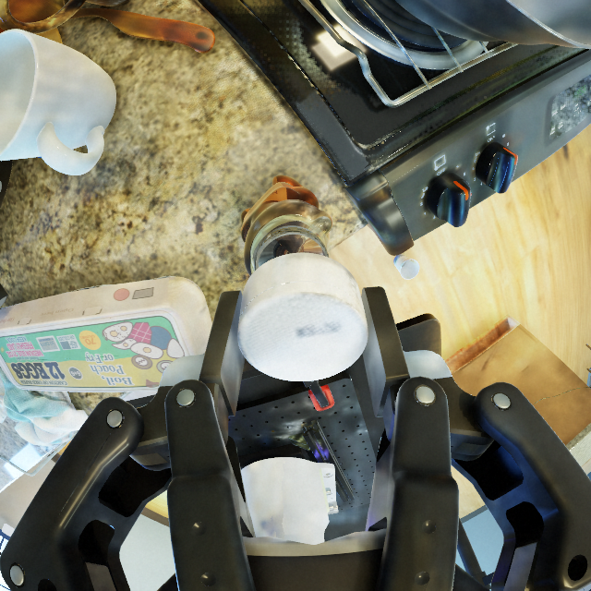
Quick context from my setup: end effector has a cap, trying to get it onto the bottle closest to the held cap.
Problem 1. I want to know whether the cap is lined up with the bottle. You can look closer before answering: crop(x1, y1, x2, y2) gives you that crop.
crop(190, 170, 410, 390)
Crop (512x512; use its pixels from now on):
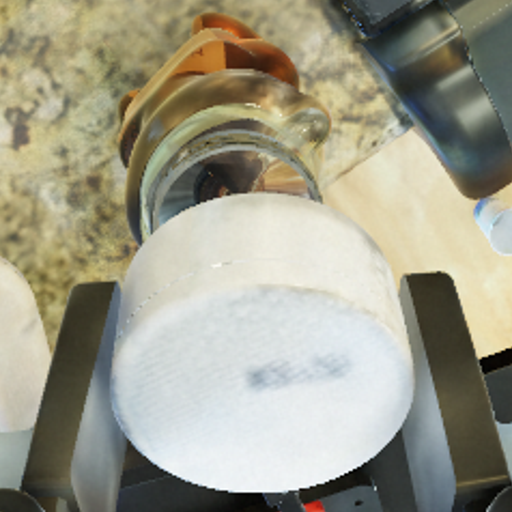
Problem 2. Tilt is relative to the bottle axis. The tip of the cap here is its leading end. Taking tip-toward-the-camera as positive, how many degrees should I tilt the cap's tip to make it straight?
-10.7 degrees
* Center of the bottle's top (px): (239, 229)
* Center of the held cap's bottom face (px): (259, 311)
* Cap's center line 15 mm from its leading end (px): (262, 383)
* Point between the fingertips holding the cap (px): (260, 325)
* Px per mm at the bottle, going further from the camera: 4.9
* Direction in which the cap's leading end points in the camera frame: [-0.01, -0.61, 0.79]
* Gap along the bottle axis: 34 mm
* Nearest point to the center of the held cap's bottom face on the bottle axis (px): (258, 310)
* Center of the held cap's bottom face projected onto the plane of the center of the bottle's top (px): (239, 230)
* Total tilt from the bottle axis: 12.7°
